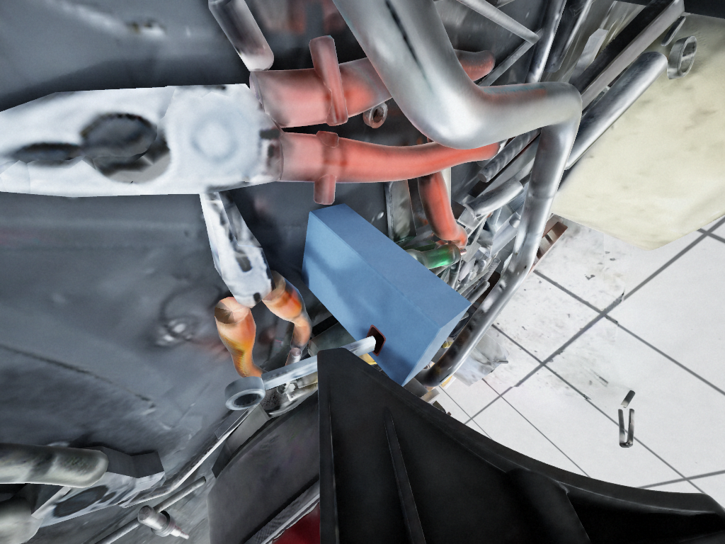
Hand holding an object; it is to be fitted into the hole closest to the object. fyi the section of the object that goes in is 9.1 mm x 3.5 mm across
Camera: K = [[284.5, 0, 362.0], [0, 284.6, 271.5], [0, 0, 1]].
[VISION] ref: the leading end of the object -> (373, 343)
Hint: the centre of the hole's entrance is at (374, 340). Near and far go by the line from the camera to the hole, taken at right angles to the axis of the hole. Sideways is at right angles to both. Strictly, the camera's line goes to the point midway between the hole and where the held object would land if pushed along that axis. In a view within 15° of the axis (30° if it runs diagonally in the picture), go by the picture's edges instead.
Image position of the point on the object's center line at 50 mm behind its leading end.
(265, 381)
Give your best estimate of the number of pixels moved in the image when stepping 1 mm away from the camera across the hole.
1.1
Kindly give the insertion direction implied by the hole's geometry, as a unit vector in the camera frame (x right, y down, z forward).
[0.72, -0.32, 0.62]
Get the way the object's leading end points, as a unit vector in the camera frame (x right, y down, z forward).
[0.91, -0.24, 0.33]
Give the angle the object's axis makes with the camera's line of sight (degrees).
73 degrees
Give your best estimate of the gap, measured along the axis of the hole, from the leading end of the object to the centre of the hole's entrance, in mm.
6.7 mm
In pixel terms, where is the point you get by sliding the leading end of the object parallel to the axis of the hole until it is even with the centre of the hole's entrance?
(382, 336)
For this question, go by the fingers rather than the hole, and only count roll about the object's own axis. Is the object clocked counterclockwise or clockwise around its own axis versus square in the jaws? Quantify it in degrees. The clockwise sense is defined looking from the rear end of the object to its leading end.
counterclockwise, 1 degree
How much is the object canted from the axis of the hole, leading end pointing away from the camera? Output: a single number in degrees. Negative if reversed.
-16
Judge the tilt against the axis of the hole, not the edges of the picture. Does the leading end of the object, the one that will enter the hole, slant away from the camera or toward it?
toward
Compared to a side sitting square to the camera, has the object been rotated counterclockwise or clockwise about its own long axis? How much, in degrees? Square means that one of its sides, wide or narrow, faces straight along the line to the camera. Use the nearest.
counterclockwise, 28 degrees
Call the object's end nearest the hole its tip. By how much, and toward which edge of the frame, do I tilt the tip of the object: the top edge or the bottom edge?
13° toward the top edge
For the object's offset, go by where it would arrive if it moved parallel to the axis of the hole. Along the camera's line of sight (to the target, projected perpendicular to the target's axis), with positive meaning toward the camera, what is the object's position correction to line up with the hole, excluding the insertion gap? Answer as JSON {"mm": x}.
{"mm": -7.9}
